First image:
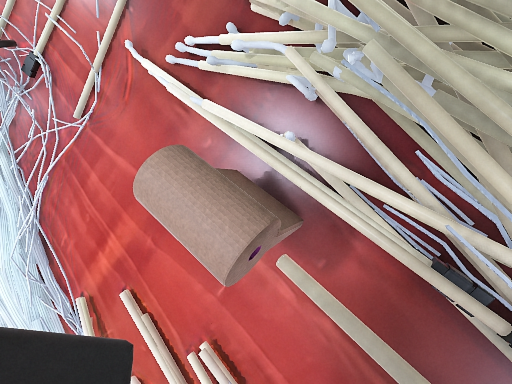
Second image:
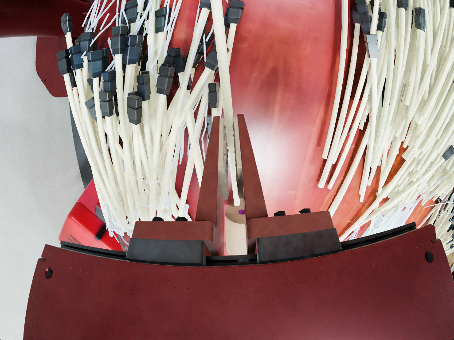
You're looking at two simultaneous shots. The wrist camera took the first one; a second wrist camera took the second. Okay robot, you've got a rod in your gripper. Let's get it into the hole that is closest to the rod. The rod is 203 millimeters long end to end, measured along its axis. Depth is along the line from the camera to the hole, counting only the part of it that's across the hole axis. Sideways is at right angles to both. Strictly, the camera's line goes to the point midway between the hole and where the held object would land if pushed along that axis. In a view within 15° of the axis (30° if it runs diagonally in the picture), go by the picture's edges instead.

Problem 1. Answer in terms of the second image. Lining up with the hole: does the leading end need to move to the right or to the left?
Right
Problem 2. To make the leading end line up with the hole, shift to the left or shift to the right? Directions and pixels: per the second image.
Right
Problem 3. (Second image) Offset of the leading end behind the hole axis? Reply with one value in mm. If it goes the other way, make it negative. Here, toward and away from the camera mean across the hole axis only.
0
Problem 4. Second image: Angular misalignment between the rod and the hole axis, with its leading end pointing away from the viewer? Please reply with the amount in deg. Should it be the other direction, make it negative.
+15
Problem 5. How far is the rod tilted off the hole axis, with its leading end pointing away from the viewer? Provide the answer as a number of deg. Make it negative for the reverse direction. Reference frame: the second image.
+15
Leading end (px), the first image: (281, 260)
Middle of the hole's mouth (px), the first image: (254, 253)
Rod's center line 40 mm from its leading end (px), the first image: (396, 367)
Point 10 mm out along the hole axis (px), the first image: (277, 272)
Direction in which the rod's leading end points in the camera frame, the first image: [-0.64, -0.50, 0.58]
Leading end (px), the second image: (237, 203)
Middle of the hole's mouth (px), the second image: (242, 211)
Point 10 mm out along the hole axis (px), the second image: (242, 202)
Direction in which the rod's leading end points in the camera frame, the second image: [0.09, 0.73, 0.68]
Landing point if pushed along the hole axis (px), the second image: (237, 211)
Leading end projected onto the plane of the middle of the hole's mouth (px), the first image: (261, 243)
